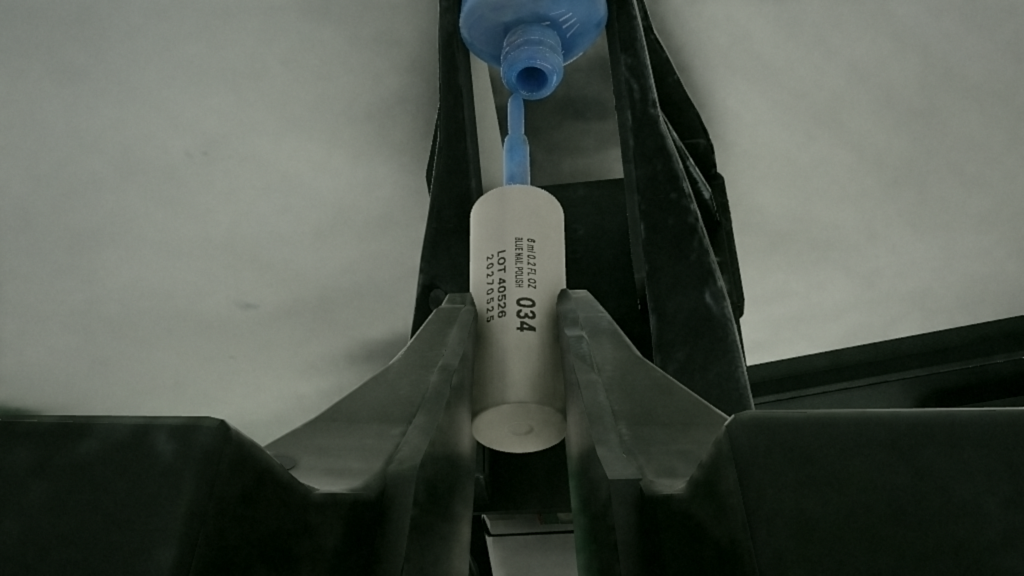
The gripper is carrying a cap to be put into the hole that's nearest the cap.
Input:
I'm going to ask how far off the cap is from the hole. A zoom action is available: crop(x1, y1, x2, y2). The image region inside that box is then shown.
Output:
crop(420, 20, 600, 200)
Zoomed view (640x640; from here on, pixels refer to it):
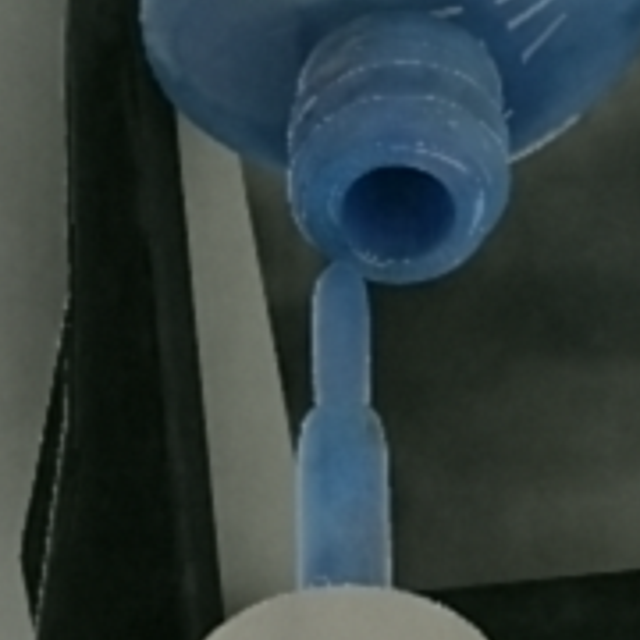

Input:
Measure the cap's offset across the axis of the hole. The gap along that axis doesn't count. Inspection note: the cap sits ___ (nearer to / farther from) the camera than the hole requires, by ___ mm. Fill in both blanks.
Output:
Farther from, 3.4 mm

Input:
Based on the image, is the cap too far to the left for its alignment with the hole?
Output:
Yes

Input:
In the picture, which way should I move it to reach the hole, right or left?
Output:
right

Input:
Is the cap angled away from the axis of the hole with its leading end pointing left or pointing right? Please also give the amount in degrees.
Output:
left, 1°

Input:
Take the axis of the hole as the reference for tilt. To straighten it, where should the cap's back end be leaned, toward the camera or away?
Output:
It should be leaned away from the camera.

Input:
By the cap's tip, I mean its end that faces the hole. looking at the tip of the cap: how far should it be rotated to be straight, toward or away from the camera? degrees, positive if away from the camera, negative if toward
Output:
-2°
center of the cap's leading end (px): (340, 270)
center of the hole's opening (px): (397, 212)
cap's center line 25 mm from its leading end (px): (343, 575)
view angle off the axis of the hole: 39°
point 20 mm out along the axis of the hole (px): (397, 458)
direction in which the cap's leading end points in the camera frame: [0.00, -0.77, 0.63]
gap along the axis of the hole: 1.1 mm
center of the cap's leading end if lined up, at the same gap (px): (397, 224)
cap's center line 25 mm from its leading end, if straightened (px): (334, 585)
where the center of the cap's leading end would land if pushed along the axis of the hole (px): (340, 258)
